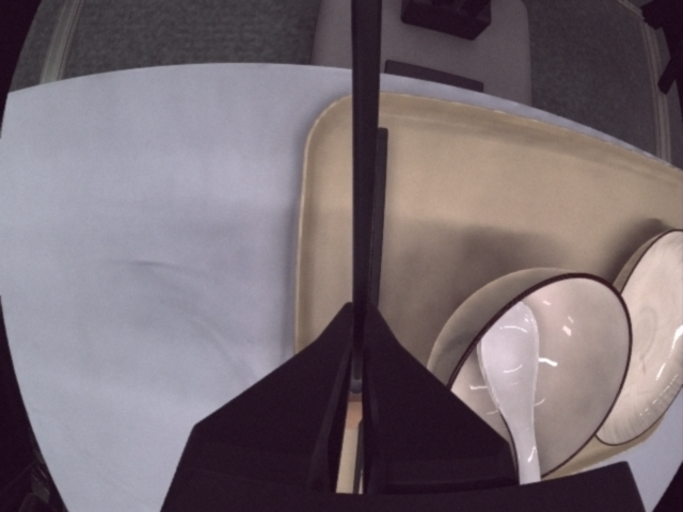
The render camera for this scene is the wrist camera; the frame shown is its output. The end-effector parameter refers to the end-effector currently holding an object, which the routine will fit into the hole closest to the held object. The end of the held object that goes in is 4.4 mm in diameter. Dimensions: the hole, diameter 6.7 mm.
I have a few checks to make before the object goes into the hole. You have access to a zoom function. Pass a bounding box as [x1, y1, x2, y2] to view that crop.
[300, 330, 410, 440]
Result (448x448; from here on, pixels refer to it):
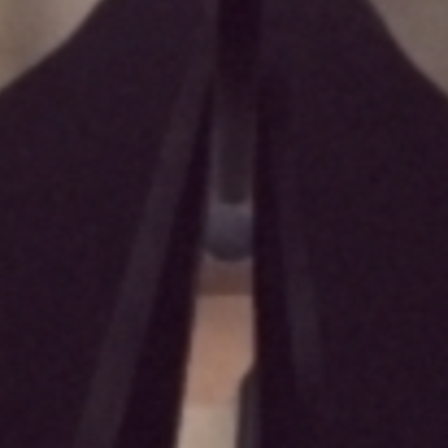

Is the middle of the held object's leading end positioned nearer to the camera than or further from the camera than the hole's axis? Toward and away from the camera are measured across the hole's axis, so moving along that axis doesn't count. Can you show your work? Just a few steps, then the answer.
Leading end at (233, 191), hole at (229, 235)
Gap along the axis ≈ 15.4 mm
Pushed straight in, it lands at (212, 257)
Its miss has a component of 26.4 px nearer to the camera
Scale that way ≈ 8.16 px/mm
Offset = 26.4 / 8.16 = 3.2 mm
Answer: Nearer

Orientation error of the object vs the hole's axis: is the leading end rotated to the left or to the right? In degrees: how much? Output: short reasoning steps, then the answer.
Leading end at (233, 191)
20 mm back along its center line: (238, 82)
If it were straight, that would be at (266, 82)
The difference has a component of 26.7 px to the left
At about 11.62 px/mm, that's 26.7 / 11.62 = 2.3 mm
Its back end leans asin(2.3 / 20) = 7° that way, so its leading end points to the right
Answer: Right, 7°

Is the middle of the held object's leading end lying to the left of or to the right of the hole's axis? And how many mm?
Left, 1.0 mm
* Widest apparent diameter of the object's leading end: 45 px
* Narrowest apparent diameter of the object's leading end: 38 px
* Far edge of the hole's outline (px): (237, 209)
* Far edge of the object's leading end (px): (239, 172)
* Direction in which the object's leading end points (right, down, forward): [0.02, 0.75, 0.66]
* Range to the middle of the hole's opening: 15.3 cm
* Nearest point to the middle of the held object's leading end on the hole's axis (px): (251, 167)
